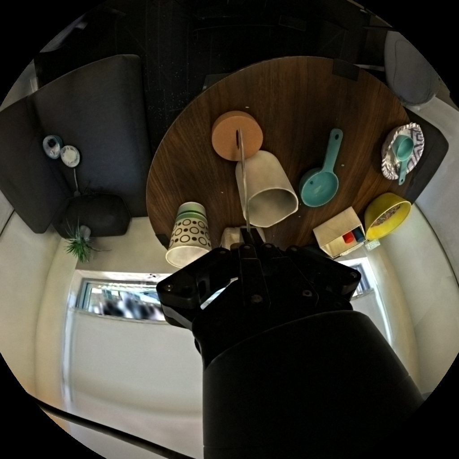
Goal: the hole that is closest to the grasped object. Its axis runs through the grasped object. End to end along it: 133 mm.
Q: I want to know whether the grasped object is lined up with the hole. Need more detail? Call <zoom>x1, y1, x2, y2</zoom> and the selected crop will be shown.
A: <zoom>170, 70, 330, 230</zoom>
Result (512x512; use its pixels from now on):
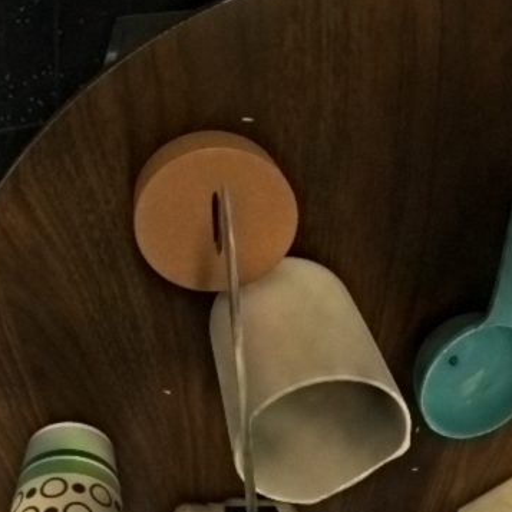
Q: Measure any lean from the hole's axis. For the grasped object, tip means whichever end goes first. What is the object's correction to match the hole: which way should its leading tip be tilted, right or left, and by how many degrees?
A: Left, 9 degrees
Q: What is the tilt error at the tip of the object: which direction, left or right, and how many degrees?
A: Right, 9°
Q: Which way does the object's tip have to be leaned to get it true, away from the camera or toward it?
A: Away
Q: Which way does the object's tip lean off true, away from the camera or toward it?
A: Toward
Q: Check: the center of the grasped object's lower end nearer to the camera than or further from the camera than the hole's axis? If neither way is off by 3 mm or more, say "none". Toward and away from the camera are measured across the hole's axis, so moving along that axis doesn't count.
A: nearer
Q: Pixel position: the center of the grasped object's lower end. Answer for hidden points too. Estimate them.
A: x=224, y=210
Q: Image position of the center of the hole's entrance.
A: x=217, y=224
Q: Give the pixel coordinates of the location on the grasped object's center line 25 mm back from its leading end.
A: x=230, y=263
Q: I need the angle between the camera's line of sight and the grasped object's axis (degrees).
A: 48°
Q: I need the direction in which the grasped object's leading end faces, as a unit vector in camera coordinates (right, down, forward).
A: [-0.05, -0.98, 0.21]
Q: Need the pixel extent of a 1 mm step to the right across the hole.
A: 2.3
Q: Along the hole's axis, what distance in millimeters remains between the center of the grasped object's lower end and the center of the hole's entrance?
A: 35.9 mm
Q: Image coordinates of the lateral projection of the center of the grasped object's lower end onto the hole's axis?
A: x=228, y=262
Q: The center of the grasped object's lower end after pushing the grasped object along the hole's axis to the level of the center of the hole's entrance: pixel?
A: x=213, y=177
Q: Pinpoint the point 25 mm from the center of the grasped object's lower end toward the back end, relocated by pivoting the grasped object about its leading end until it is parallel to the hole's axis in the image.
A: x=234, y=239
